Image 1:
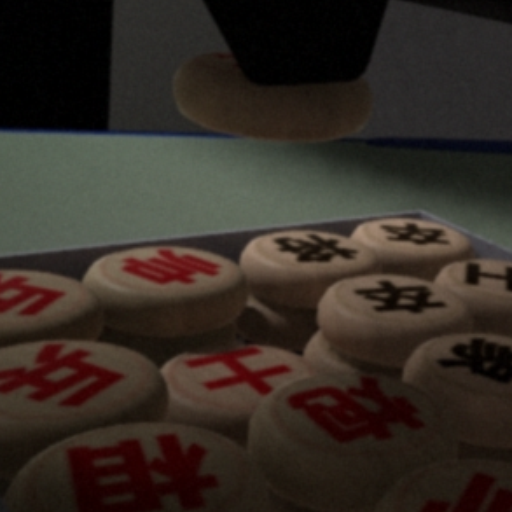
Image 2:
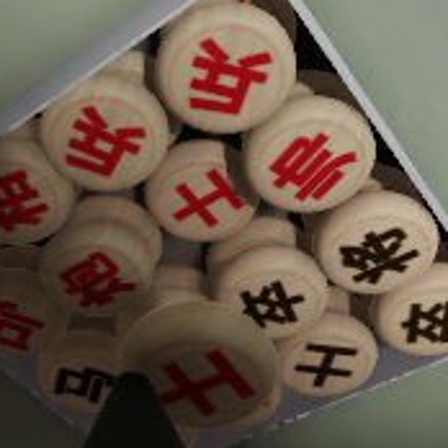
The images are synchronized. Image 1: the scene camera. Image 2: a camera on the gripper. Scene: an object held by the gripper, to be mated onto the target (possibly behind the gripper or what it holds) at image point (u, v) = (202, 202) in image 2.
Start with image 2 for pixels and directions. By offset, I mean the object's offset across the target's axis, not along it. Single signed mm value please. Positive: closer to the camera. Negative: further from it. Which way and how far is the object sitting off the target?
-1
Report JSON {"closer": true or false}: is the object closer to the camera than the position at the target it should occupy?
{"closer": false}
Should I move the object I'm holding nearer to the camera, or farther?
I should move it nearer.
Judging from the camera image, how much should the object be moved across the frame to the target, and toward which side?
2 mm toward the right
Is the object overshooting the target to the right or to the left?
left
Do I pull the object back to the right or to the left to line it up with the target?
right
